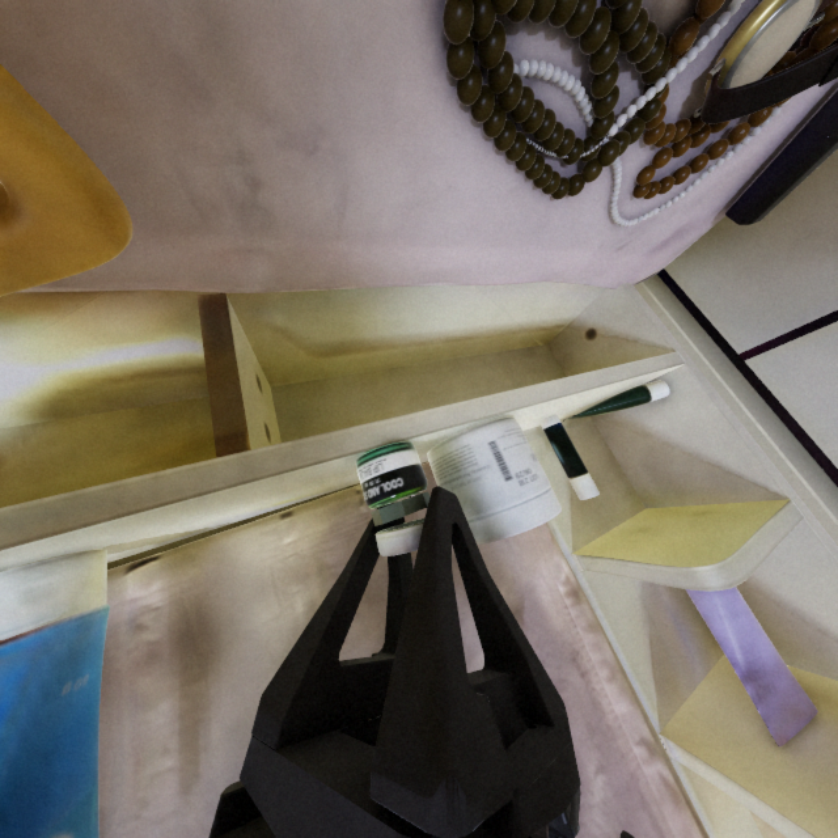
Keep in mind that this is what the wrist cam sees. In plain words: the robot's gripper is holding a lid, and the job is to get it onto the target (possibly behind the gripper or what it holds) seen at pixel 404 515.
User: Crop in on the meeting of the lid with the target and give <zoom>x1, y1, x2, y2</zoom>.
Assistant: <zoom>340, 430, 480, 570</zoom>
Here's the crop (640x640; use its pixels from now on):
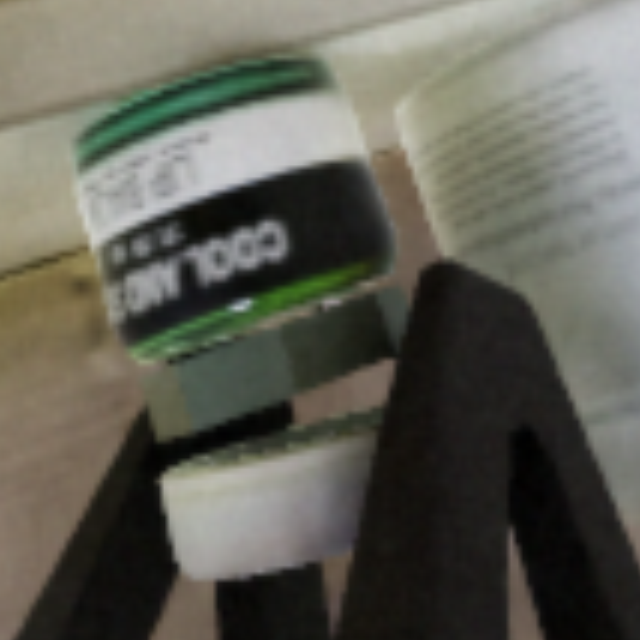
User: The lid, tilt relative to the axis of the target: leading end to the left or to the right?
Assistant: right
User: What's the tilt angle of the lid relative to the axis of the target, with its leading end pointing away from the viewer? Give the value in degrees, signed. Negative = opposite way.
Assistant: 1
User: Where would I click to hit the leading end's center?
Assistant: (323, 427)
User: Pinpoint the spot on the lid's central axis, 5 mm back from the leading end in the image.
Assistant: (335, 481)
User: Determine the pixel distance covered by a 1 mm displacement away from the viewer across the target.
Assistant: 0.4
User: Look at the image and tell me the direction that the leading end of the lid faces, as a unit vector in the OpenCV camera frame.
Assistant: [-0.25, -0.92, 0.31]
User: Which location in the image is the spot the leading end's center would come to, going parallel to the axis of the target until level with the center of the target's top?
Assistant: (309, 384)
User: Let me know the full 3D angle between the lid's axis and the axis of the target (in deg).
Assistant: 5°
